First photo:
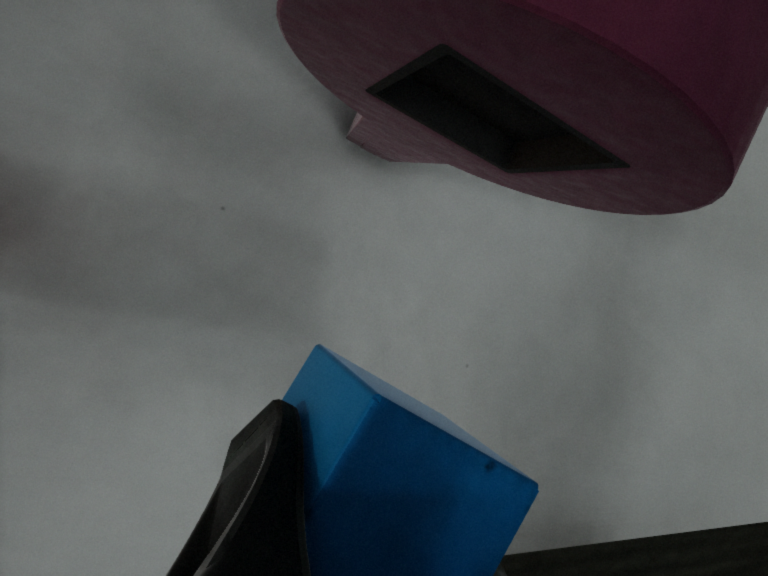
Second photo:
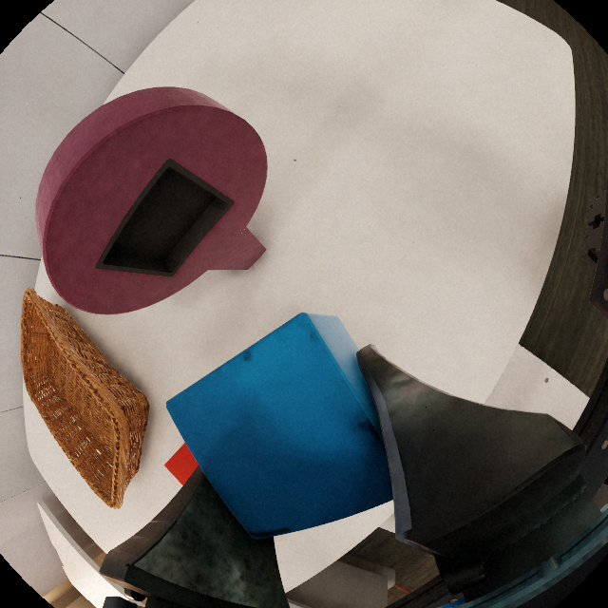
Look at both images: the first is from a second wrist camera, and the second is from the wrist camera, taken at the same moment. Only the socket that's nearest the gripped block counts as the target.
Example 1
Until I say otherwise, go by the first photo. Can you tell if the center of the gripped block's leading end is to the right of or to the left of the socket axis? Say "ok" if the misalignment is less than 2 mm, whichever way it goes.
Right
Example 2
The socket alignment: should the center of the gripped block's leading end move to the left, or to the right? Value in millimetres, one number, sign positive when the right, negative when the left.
-15.0
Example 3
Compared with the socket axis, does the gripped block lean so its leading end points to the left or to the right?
Right
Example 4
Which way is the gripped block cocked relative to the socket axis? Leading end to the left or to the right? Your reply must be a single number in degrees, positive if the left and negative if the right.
-7
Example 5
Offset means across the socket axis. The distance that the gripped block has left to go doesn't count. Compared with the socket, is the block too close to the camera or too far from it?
Too close
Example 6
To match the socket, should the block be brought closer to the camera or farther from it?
Farther
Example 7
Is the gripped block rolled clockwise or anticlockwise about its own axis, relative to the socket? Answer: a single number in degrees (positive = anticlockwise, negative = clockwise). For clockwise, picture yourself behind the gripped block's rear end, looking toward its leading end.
-1
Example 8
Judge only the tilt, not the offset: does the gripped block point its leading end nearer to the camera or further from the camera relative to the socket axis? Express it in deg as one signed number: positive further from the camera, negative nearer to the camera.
+8
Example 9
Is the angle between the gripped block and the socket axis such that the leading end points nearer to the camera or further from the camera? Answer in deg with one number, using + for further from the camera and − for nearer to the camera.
+8
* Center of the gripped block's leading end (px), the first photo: (418, 407)
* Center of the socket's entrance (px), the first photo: (483, 124)
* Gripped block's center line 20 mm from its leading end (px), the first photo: (379, 475)
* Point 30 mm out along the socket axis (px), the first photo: (441, 221)
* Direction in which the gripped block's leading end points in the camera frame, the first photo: [0.52, -0.85, 0.10]
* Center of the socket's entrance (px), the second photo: (169, 229)
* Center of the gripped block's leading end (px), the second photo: (260, 354)
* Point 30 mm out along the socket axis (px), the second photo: (199, 271)
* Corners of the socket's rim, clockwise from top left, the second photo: (168, 166), (229, 204), (172, 273), (101, 263)
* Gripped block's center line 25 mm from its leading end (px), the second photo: (300, 420)
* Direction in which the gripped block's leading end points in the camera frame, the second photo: [-0.52, -0.83, 0.19]
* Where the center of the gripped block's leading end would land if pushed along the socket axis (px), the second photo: (149, 208)
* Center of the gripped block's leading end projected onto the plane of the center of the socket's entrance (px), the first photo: (543, 128)
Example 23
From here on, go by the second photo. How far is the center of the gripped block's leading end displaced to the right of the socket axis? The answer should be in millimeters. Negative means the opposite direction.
-2.0
